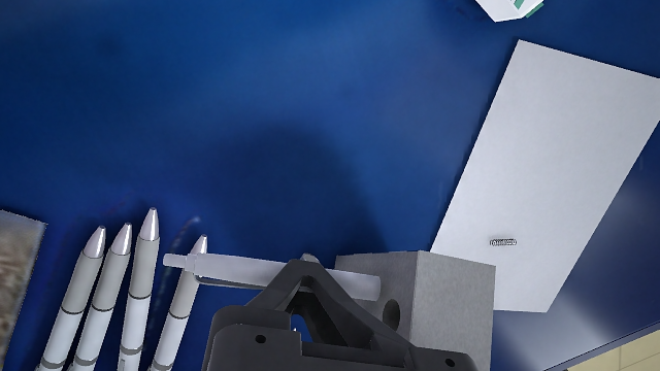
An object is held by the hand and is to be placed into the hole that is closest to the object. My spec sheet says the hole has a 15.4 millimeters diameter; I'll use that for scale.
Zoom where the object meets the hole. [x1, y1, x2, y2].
[320, 230, 450, 360]
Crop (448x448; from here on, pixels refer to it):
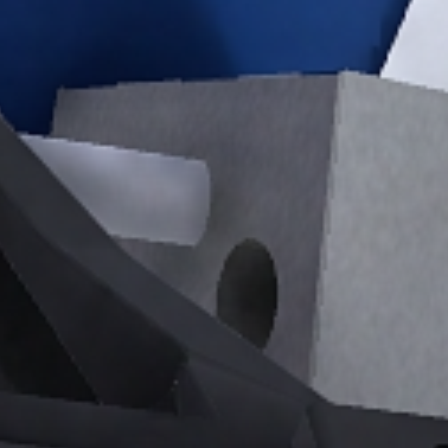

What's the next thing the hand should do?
Tilt the object's back end 10 degrees to the near side, pivoting on its leading end. Shift the object 11.3 mm toward the bottom of the picture and 12.5 mm to the near side. Then slide it straight in.

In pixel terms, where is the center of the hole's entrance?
(245, 300)

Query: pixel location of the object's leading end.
(196, 202)

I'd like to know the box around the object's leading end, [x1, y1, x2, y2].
[182, 160, 210, 245]

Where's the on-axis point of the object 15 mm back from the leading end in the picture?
(90, 188)

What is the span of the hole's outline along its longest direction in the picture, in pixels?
124 px

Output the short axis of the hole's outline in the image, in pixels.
62 px

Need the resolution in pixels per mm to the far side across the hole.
4.1

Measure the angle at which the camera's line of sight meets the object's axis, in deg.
71 degrees

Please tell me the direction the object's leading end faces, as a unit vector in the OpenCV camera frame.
[0.97, 0.17, 0.19]

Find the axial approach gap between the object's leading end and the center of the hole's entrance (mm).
1.9 mm

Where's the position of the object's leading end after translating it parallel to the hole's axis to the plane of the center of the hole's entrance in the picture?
(208, 205)

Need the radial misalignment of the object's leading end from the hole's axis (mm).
16.9 mm
